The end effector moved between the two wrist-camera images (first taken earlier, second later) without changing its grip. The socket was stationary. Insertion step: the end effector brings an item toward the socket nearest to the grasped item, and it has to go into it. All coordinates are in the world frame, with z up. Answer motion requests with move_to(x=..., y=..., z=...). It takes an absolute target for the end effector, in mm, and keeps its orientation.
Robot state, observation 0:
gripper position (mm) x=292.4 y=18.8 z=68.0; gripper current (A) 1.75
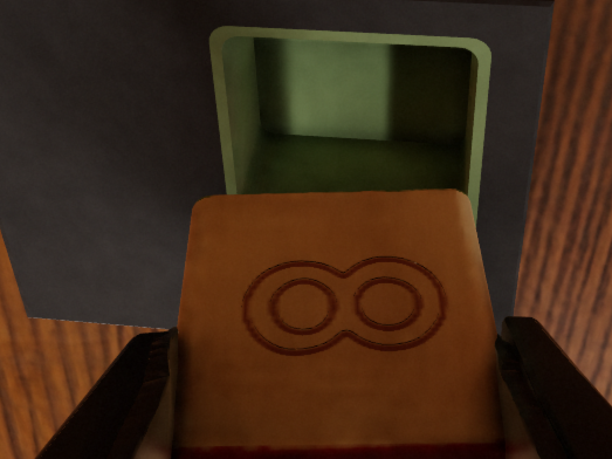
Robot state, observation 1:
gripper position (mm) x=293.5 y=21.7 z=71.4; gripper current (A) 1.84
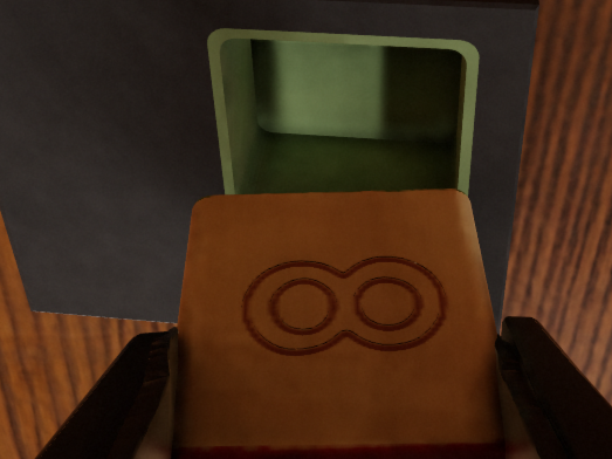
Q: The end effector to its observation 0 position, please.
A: move_to(x=292.4, y=18.8, z=68.0)
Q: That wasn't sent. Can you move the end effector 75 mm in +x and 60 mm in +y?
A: move_to(x=368.5, y=81.7, z=71.4)
